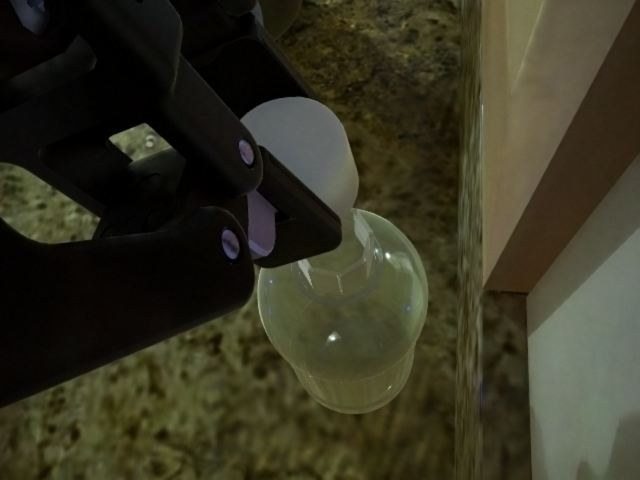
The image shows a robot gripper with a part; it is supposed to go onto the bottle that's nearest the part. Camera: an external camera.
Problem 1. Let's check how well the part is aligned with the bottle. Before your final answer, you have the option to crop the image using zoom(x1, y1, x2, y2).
zoom(220, 100, 430, 310)
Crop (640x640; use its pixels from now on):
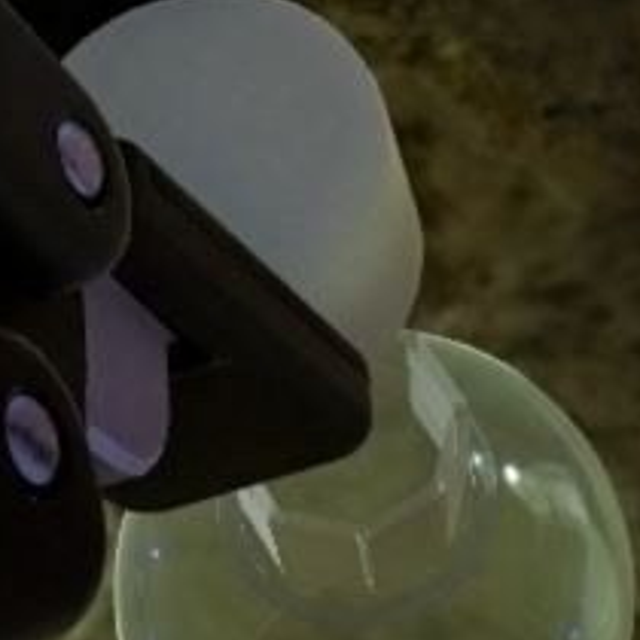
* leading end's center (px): [249, 266]
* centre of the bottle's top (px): [343, 424]
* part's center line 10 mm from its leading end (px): [220, 203]
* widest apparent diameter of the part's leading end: 350 px
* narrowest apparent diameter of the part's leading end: 301 px
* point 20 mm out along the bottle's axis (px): [326, 326]
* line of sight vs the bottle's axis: 24°
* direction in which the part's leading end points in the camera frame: [0.19, 0.39, 0.90]
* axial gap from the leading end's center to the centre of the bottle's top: 0.0237 m
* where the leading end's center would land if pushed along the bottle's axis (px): [279, 388]
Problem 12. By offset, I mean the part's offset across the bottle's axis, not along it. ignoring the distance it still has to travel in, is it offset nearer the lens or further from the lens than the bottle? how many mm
further from the lens, 4.8 mm
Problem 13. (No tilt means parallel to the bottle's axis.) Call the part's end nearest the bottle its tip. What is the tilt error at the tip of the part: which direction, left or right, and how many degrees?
Right, 5°
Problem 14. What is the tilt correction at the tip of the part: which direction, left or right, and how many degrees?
Left, 5°
